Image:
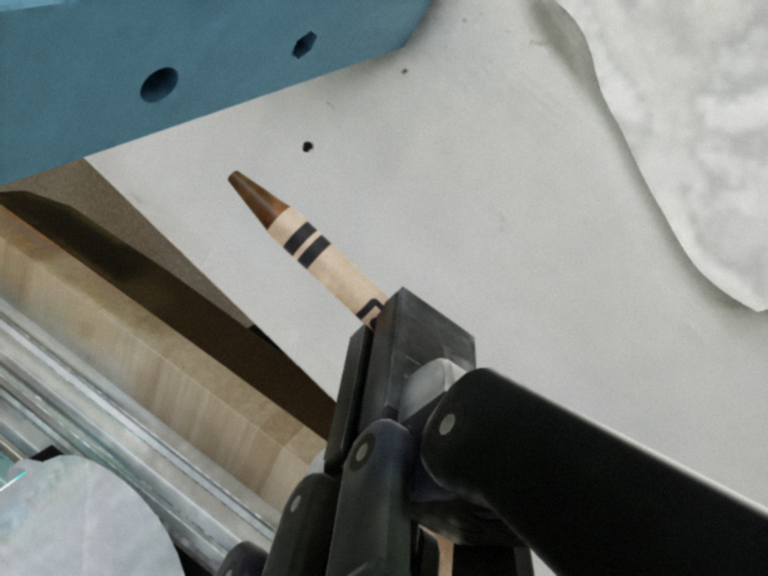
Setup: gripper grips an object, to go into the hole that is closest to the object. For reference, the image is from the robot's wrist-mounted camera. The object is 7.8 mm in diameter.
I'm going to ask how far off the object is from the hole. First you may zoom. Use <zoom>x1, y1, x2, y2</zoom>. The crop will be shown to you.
<zoom>20, 0, 360, 340</zoom>
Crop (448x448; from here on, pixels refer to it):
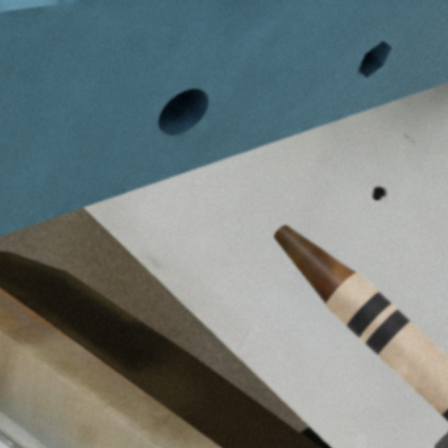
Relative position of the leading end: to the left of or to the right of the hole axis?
left
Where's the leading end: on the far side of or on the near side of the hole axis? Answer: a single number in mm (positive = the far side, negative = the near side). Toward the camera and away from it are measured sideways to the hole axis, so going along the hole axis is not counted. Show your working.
Leading end at [279, 230], hole at [184, 112]
Gap along the axis ≈ 26.1 mm
Pushed straight in, it lands at [172, 114]
Its miss has a component of 5.9 px to the near side
Scale that way ≈ 3.69 px/mm
Offset = 5.9 / 3.69 = 1.6 mm
So: -1.6
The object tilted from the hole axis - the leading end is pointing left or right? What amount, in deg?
left, 4°
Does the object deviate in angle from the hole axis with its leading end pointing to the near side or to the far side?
near side
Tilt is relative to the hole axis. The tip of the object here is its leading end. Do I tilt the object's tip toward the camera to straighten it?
No.
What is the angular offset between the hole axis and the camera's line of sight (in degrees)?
58°
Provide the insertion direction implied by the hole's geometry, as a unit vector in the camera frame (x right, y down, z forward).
[-0.68, -0.73, 0.05]
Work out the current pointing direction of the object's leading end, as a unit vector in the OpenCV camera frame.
[-0.73, -0.69, -0.06]
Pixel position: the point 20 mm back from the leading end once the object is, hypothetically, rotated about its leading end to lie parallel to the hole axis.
[363, 321]
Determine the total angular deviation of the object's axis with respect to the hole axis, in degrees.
7°
